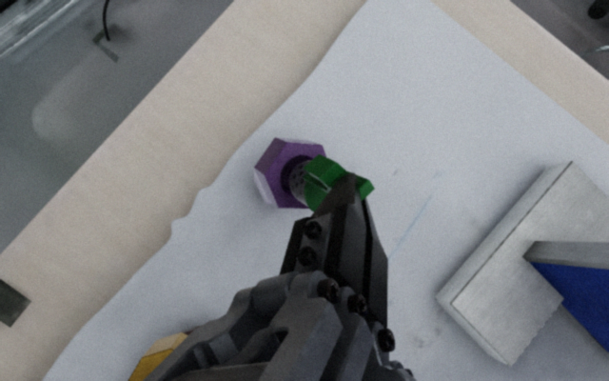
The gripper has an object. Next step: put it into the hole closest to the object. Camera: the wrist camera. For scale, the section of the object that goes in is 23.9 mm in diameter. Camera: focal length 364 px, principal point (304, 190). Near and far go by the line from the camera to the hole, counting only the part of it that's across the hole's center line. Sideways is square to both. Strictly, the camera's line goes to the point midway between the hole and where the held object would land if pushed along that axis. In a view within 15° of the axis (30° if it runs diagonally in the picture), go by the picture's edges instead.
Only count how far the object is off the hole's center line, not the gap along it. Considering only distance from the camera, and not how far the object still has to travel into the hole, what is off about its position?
It is too far from the camera
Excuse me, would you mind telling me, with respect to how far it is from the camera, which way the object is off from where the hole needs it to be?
Too far from the camera
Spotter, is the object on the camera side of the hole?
No
